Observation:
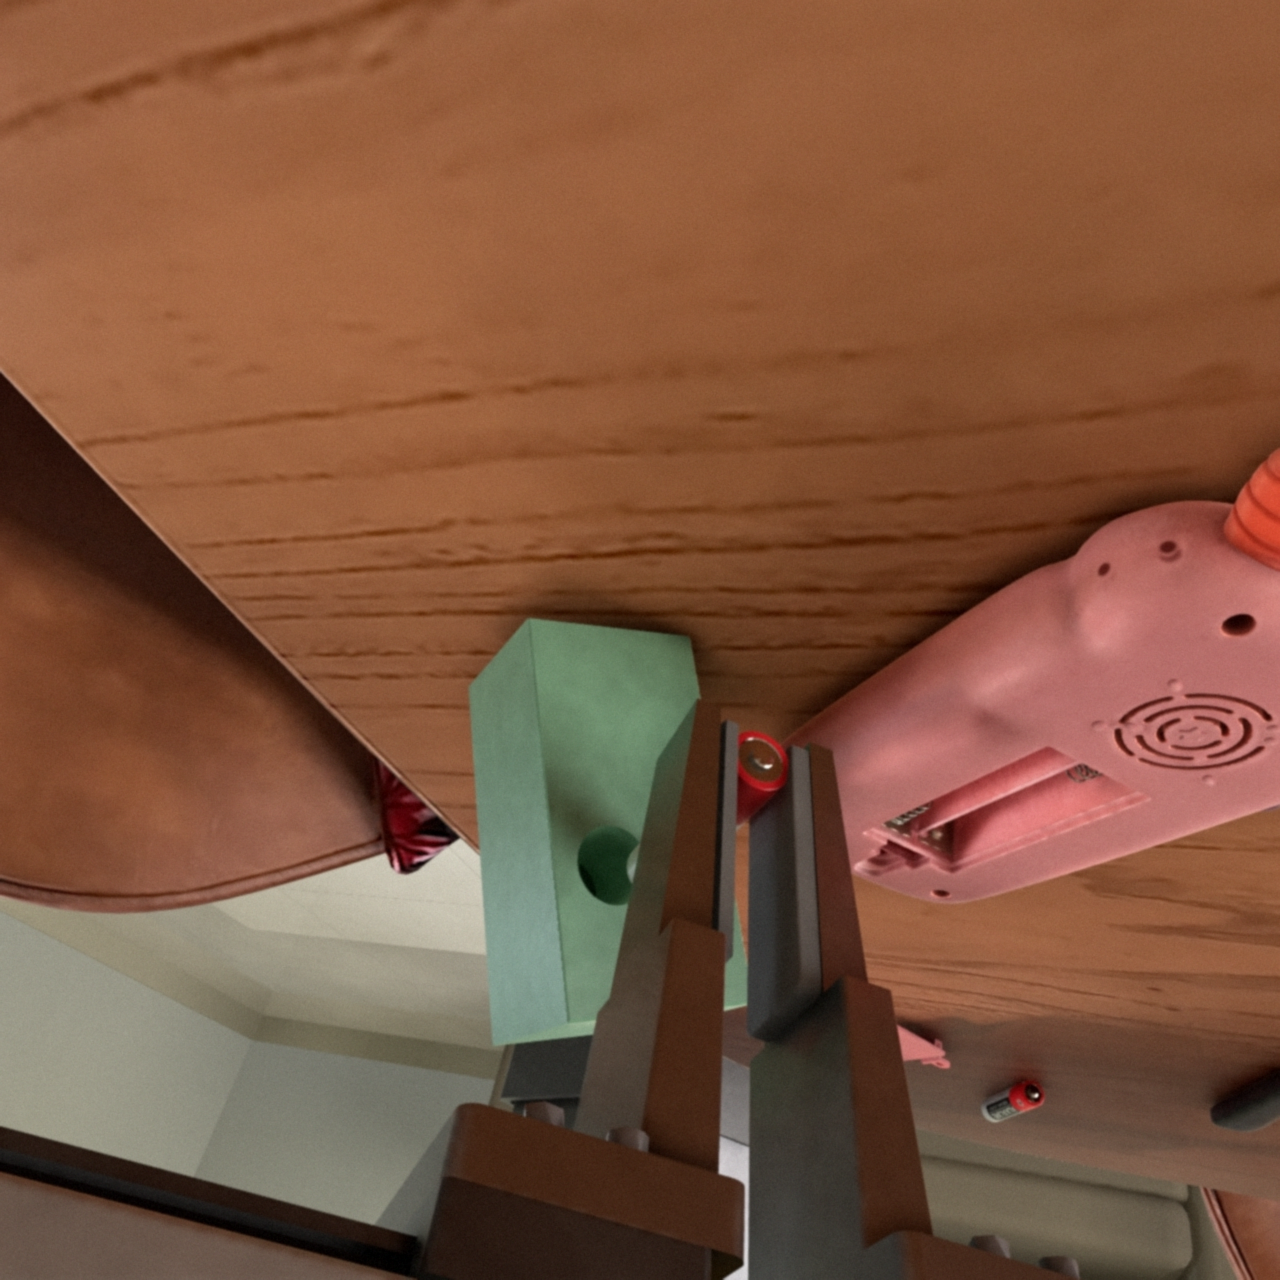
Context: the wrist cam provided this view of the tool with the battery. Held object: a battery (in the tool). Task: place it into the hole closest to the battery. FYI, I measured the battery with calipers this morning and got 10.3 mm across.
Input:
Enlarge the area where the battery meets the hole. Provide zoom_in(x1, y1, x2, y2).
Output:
zoom_in(580, 760, 770, 950)
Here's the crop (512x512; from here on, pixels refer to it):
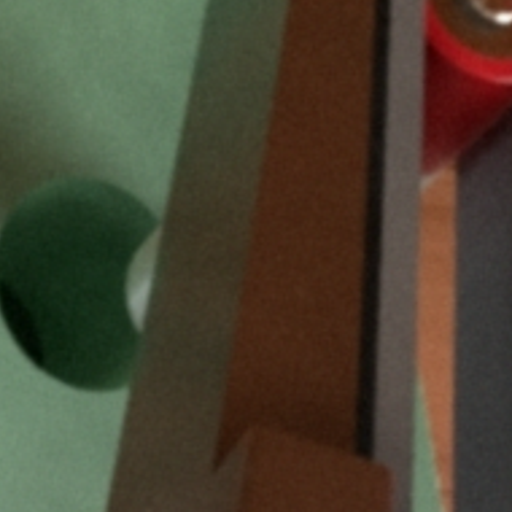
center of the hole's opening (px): (90, 282)
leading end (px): (193, 302)
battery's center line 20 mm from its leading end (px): (314, 177)
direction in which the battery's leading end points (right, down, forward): [-0.37, 0.57, 0.73]
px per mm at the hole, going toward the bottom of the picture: 14.9
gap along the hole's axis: 3.5 mm
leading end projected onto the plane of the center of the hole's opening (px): (168, 315)
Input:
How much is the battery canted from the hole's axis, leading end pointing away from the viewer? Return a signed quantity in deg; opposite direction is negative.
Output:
1
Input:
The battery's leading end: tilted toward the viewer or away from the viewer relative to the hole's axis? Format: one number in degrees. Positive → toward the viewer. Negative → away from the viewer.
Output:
-1
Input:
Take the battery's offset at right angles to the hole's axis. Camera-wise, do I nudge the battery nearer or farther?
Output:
nearer
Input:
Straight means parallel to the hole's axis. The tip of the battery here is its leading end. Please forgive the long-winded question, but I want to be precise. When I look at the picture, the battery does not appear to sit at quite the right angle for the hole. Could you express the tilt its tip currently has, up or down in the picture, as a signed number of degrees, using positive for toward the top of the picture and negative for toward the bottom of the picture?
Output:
-10°
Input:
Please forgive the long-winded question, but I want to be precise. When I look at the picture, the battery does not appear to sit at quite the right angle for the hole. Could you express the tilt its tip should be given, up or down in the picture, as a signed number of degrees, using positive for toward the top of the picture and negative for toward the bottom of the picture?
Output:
+10°
